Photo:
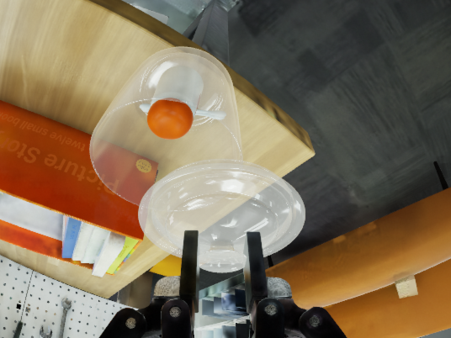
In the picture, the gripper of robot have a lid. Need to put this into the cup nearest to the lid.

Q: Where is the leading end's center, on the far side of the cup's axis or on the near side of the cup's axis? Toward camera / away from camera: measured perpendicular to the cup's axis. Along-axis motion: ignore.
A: Far side
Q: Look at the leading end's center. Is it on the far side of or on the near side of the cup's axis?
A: Far side
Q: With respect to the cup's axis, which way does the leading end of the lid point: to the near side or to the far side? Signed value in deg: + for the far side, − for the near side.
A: 1.3
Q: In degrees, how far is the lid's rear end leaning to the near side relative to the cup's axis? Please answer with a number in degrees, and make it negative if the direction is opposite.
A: 1.3
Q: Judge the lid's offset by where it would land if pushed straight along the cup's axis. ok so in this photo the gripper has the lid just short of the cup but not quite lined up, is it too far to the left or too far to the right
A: too far to the right
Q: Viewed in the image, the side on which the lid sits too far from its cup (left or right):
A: Right
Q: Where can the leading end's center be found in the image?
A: (221, 211)
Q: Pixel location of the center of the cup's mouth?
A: (163, 165)
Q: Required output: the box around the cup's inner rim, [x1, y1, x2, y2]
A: [92, 100, 239, 210]
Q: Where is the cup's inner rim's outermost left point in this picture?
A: (93, 162)
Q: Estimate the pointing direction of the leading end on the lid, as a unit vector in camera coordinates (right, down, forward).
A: [-0.02, -0.84, 0.55]
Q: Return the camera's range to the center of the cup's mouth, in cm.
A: 15.0 cm
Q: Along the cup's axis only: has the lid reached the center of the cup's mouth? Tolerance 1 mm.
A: No
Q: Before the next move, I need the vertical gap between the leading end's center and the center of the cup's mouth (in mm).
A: 17 mm
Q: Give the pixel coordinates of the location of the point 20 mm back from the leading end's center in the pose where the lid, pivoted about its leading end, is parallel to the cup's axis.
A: (221, 241)
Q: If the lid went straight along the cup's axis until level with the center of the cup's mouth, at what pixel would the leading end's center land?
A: (221, 190)
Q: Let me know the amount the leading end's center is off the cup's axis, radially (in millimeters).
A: 39 mm
